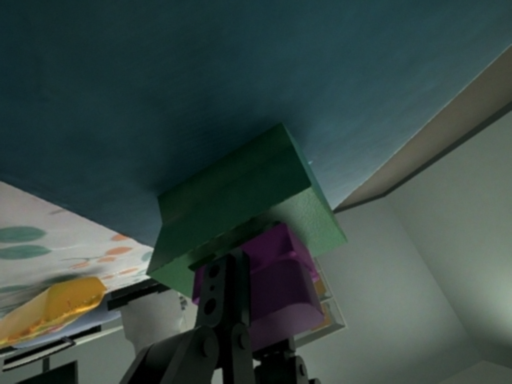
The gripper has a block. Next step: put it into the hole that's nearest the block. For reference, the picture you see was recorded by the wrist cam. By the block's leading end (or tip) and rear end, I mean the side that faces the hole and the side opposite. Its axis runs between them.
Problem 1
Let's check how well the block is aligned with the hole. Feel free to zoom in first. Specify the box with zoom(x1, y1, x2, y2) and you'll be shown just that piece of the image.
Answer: zoom(150, 174, 360, 384)
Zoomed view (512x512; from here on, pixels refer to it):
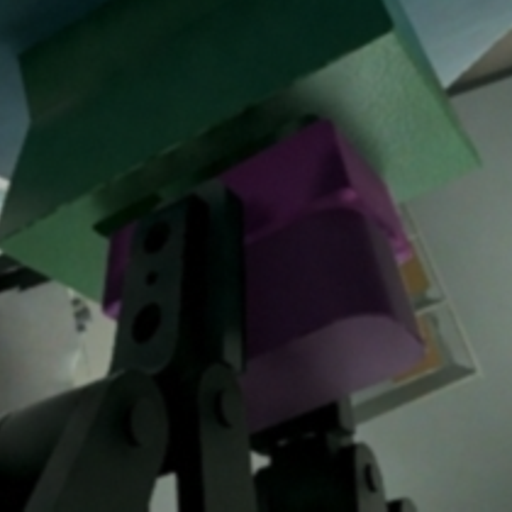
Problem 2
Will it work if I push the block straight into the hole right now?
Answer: No. Move the block 3.4 mm to the left and 0.8 mm further from the camera. Then slide it straight in.
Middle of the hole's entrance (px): (234, 207)
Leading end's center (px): (248, 212)
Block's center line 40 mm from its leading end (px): (269, 387)
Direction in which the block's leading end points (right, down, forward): [-0.11, -0.59, 0.80]
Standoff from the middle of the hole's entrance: 2.3 mm
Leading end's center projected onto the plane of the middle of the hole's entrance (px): (248, 204)
